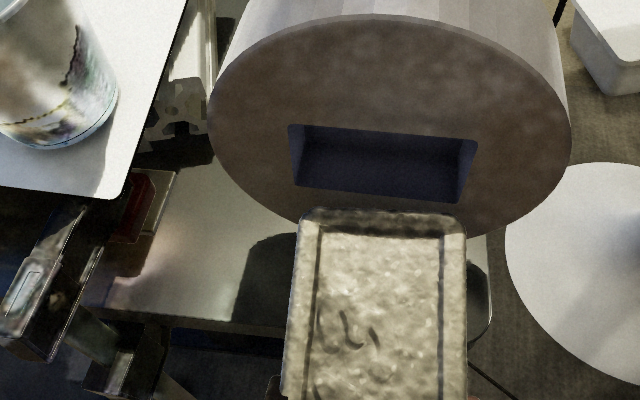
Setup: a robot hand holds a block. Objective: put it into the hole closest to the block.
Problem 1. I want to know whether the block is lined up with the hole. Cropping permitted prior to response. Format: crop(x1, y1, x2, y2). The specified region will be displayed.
crop(250, 30, 620, 400)
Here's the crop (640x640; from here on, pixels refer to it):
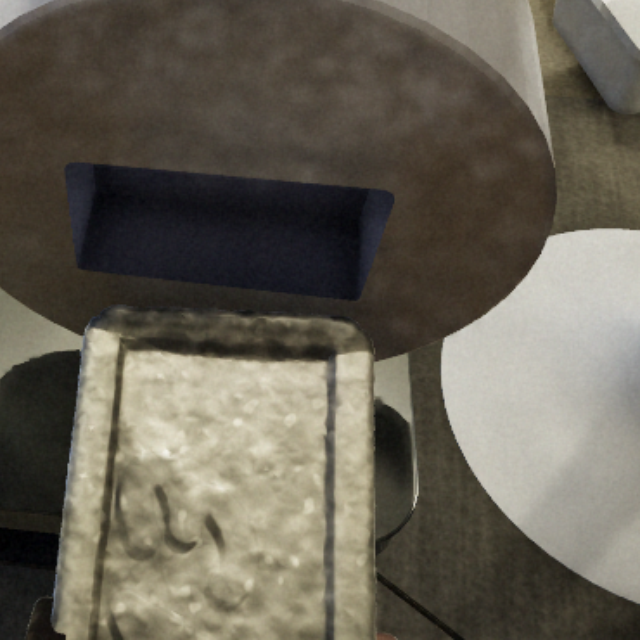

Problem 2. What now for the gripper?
Swing the block's tail end 4 deg left and 16 deg towards the camera, pivoting on its leading end. Move the block 3.1 mm left and 17.1 mm towards the camera. Then guide it straight in.
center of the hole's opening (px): [219, 235]
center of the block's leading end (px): [225, 324]
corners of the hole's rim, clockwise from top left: [58, 159], [398, 191], [358, 301], [77, 269]
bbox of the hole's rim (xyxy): [58, 159, 398, 301]
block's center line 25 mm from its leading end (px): [218, 456]
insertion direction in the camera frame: [0.17, -0.84, 0.52]
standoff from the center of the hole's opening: 8.0 mm
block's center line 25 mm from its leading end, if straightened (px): [210, 446]
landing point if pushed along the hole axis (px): [229, 289]
